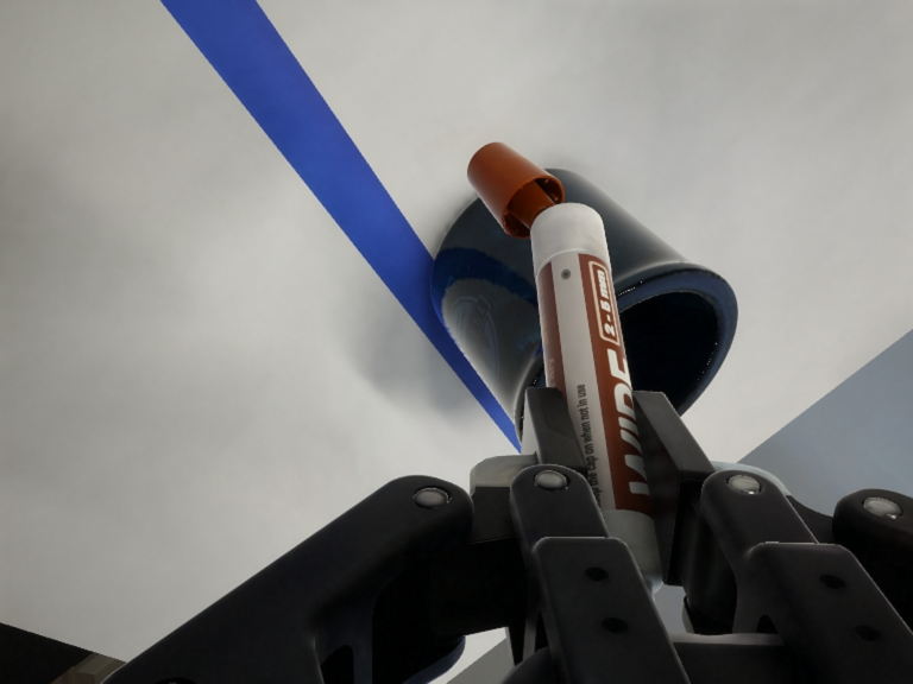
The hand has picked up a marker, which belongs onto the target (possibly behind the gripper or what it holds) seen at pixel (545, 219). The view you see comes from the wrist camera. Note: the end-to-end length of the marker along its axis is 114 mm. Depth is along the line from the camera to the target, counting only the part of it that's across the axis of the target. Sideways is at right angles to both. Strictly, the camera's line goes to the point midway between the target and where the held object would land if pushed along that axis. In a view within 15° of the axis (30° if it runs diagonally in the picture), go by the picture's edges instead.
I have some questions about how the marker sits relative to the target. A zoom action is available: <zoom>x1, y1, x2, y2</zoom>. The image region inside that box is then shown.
<zoom>450, 160, 680, 390</zoom>
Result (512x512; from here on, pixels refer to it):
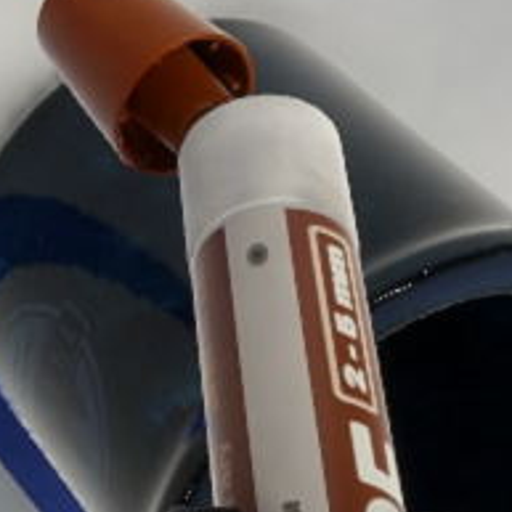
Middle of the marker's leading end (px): (259, 154)
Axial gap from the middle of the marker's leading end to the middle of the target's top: 0.0068 m
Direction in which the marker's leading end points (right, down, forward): [-0.01, -0.77, 0.63]
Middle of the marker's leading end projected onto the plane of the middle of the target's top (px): (225, 123)
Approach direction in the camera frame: [-0.46, -0.61, 0.65]

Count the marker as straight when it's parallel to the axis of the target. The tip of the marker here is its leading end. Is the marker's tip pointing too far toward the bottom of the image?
No
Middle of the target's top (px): (211, 132)

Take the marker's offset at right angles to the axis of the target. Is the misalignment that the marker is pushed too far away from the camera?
Yes

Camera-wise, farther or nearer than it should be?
Farther

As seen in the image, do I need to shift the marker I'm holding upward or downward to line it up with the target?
downward

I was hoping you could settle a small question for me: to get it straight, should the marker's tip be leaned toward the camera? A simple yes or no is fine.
Yes

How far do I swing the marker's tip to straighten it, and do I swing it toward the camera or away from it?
12°, toward the camera
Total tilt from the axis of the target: 28°
